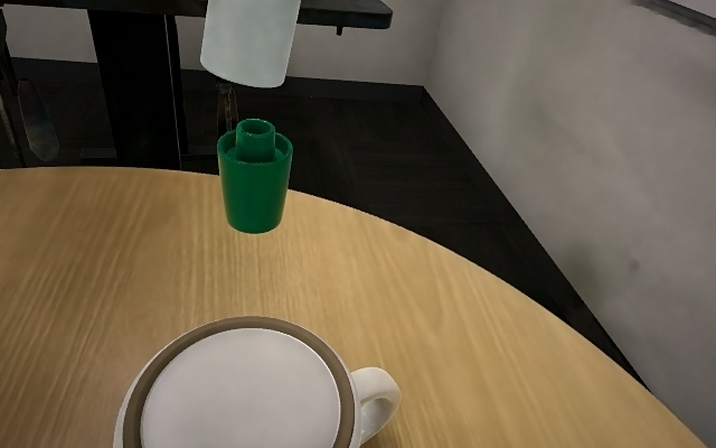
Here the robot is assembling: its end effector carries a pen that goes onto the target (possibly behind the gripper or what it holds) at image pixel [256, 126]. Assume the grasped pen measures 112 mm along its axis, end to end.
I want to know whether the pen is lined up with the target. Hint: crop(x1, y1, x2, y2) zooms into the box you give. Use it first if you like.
crop(100, 0, 350, 250)
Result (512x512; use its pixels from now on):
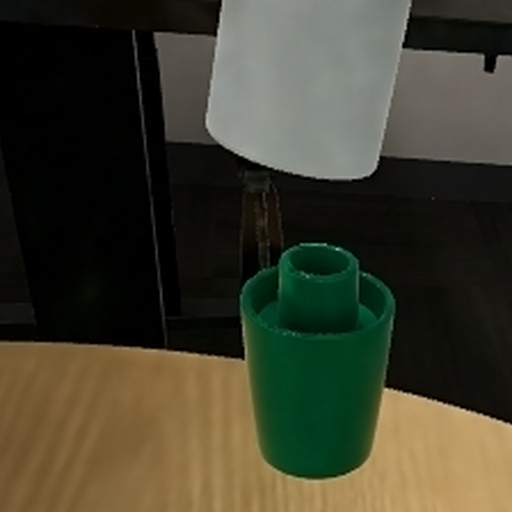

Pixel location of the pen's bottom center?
(293, 148)

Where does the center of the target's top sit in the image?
(319, 259)

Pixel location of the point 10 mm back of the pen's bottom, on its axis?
(309, 53)

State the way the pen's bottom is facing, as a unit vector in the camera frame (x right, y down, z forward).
[-0.29, 0.82, 0.50]

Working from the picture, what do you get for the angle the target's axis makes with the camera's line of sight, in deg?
62 degrees

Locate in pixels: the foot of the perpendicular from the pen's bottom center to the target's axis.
(322, 144)

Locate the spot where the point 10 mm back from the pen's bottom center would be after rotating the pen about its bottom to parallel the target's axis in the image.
(293, 52)

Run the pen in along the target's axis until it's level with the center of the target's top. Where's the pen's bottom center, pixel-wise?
(292, 265)

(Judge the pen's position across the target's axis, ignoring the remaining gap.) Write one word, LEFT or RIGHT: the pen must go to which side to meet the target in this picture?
RIGHT

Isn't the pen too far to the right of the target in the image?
No

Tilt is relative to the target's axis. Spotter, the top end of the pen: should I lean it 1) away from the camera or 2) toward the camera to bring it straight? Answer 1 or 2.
2

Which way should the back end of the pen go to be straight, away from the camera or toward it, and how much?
Toward the camera, 5 degrees.

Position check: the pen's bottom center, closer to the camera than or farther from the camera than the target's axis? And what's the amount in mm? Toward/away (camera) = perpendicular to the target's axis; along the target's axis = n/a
closer, 1.8 mm

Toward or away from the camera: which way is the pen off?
Toward the camera

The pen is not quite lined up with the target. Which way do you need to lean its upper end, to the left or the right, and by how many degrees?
To the left, 9°

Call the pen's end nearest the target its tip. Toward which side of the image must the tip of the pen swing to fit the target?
Right

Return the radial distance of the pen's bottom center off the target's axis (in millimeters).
3.6 mm
